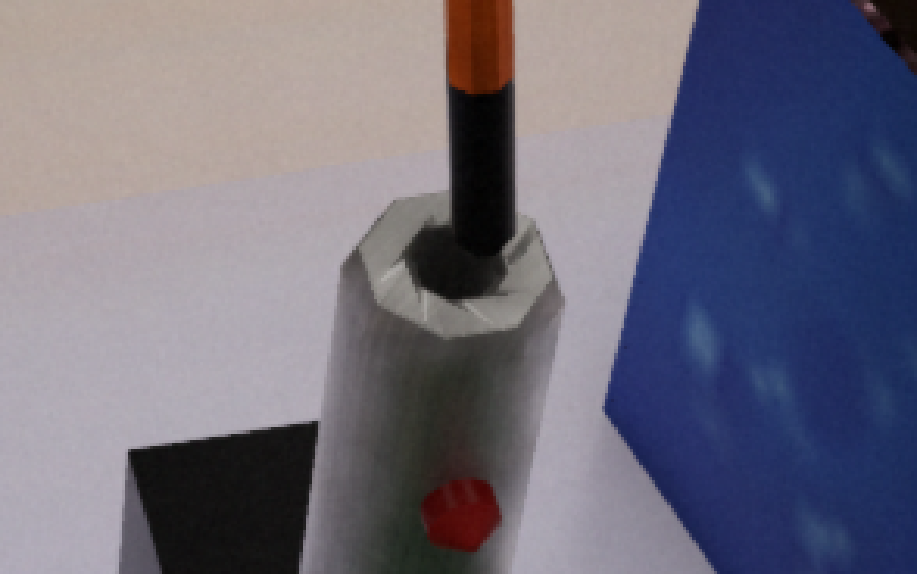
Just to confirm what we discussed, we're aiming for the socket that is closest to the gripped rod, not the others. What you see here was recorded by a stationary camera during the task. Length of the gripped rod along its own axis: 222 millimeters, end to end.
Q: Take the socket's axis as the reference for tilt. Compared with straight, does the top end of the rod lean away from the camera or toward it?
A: away
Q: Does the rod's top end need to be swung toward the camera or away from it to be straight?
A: The top end needs to be swung toward the camera.
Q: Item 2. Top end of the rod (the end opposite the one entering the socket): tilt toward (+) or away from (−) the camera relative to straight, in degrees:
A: -2°
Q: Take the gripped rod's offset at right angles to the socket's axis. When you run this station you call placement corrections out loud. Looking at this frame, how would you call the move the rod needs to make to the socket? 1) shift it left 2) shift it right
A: 1
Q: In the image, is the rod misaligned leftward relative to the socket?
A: No
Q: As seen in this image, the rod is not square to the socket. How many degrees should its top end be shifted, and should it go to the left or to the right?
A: 8 degrees, to the right
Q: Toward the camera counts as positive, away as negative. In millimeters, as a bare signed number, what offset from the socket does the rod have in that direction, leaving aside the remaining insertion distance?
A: -1
